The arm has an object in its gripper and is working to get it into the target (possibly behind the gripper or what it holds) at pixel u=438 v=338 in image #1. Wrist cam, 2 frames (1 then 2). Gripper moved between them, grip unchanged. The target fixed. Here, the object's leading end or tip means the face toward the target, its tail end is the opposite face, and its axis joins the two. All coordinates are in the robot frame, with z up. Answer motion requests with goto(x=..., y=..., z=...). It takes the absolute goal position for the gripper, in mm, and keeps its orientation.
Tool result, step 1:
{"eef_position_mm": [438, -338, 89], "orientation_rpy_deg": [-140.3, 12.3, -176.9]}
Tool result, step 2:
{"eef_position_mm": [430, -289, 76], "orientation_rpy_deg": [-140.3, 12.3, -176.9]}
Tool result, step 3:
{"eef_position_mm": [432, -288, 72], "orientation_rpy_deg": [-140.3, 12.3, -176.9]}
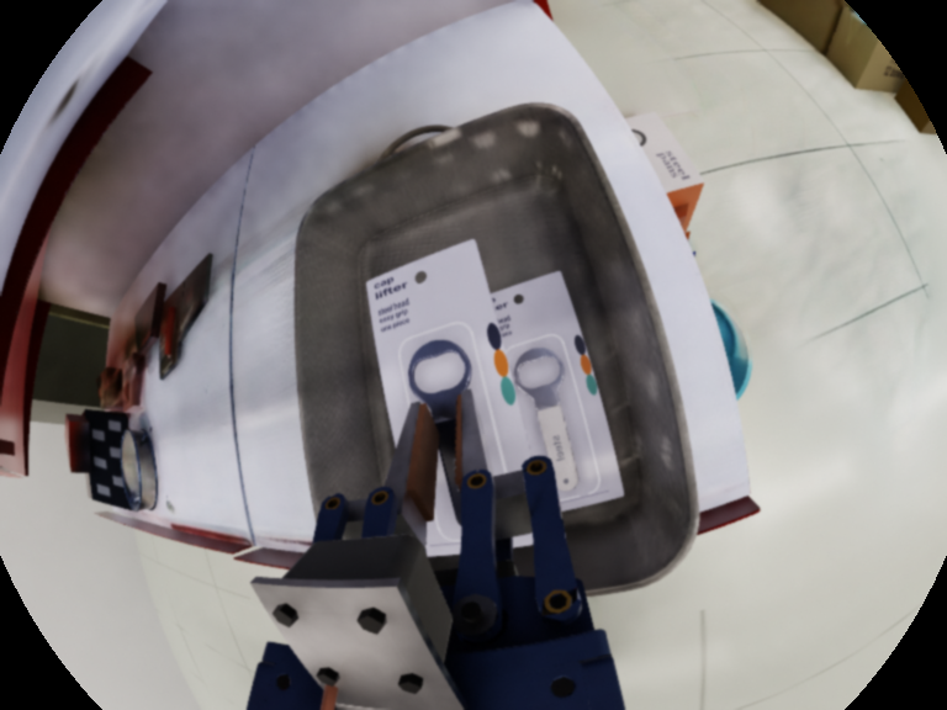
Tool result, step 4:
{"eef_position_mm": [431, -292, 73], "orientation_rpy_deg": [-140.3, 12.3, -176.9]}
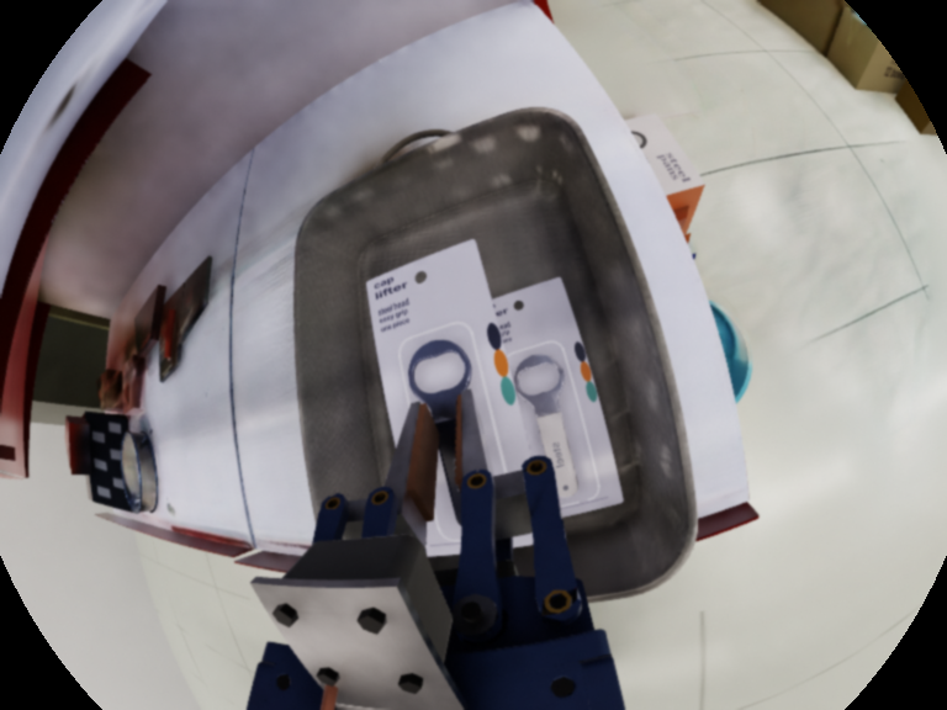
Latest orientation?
[-140.3, 12.3, -176.9]
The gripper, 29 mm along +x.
goto(x=460, y=-292, z=73)
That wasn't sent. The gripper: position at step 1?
[438, -338, 89]
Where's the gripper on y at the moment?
-292 mm
